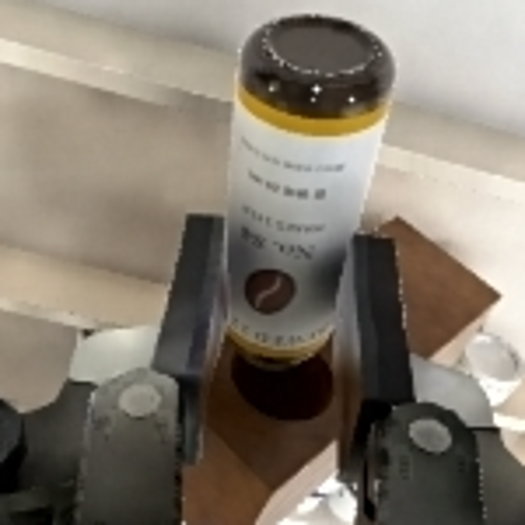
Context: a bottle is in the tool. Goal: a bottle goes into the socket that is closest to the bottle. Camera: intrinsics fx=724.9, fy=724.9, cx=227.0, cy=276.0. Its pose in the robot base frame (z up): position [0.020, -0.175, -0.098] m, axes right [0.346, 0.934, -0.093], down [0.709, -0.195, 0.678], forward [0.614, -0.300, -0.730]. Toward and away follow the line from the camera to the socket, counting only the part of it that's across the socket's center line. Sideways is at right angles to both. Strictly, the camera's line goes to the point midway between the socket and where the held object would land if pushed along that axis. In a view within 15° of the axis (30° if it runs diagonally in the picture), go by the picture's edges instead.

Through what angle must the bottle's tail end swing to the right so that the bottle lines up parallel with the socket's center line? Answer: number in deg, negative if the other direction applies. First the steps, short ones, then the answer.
Leading end at (272, 340)
50 mm back along its center line: (303, 151)
If it were straight, that would be at (359, 150)
The difference has a component of 49.7 px to the left
At about 6.04 px/mm, that's 49.7 / 6.04 = 8.2 mm
Its tail end leans asin(8.2 / 50) = 9° that way, so its leading end points to the right
Final answer: +9

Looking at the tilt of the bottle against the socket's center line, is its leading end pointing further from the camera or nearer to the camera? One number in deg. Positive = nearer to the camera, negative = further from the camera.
-7

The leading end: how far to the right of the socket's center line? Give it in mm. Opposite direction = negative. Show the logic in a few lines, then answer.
Leading end at (272, 340), socket at (283, 374)
Gap along the axis ≈ 8.8 mm
Pushed straight in, it lands at (260, 365)
Its miss has a component of 24.5 px to the left
Scale that way ≈ 4.53 px/mm
Offset = 24.5 / 4.53 = 5.4 mm
Final answer: -5.4

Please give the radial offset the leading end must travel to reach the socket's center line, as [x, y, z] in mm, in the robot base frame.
[3.0, 4.3, 1.2]

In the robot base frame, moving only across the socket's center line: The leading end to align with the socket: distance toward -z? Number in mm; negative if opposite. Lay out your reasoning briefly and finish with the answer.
Move to the right ≈ 5.4 mm, along [0.55, 0.78, 0.29]
Move further from the camera ≈ 0.4 mm, along [0.17, 0.24, -0.96]
z: 5.4 × 0.29 + 0.4 × -0.96 = 1.2 mm
Final answer: -1.2

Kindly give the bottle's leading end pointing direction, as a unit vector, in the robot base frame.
[0.91, -0.40, -0.07]

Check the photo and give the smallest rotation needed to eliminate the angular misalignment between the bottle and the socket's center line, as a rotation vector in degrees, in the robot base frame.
[-2, -3, -11]
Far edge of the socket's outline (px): (299, 339)
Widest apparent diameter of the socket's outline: 111 px
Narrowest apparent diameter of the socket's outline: 81 px
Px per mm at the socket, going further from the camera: 3.4
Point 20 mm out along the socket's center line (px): (313, 315)
